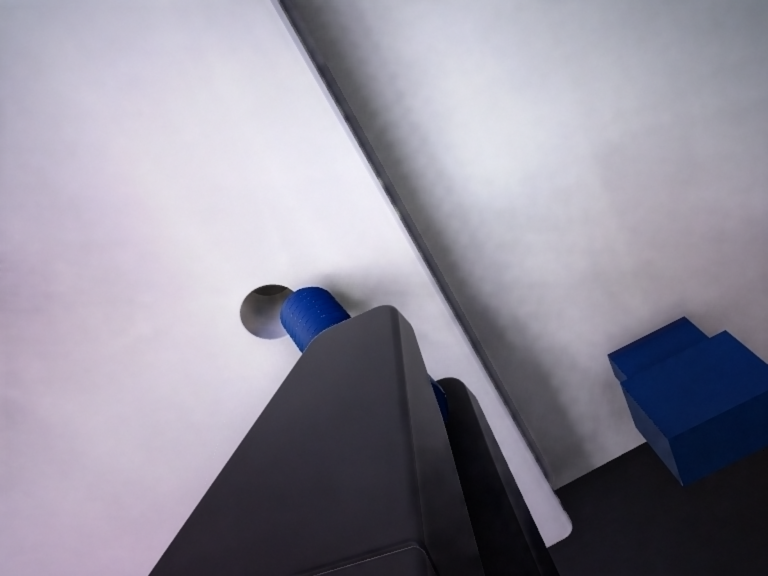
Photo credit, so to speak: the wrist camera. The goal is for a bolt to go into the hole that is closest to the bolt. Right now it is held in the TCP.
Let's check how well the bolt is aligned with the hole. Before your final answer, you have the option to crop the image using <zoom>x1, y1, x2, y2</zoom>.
<zoom>250, 220, 450, 420</zoom>
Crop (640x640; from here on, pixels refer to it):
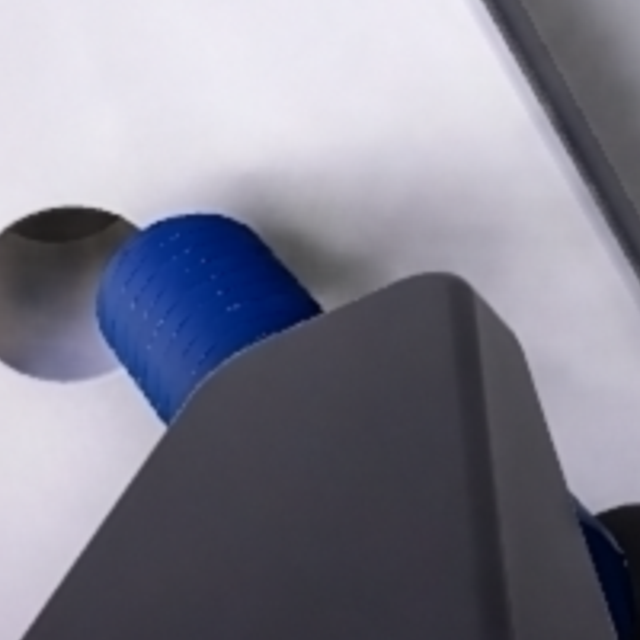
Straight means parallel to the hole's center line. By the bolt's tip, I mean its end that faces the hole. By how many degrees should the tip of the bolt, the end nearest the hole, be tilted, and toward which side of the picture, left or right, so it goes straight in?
15.4° to the right
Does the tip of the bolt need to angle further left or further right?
Further right
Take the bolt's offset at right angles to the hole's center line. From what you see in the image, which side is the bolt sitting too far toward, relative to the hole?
The right
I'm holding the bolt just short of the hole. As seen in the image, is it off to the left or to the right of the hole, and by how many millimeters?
To the right, 5 mm
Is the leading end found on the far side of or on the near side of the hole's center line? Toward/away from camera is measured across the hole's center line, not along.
Near side
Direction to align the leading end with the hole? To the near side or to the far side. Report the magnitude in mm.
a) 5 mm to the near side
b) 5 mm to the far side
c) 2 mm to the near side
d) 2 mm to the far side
d
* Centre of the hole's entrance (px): [71, 297]
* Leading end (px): [182, 288]
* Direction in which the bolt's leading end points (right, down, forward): [-0.45, -0.43, 0.79]
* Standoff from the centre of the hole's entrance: 4 mm
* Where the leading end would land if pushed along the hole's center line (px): [174, 249]
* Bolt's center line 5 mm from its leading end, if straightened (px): [193, 345]
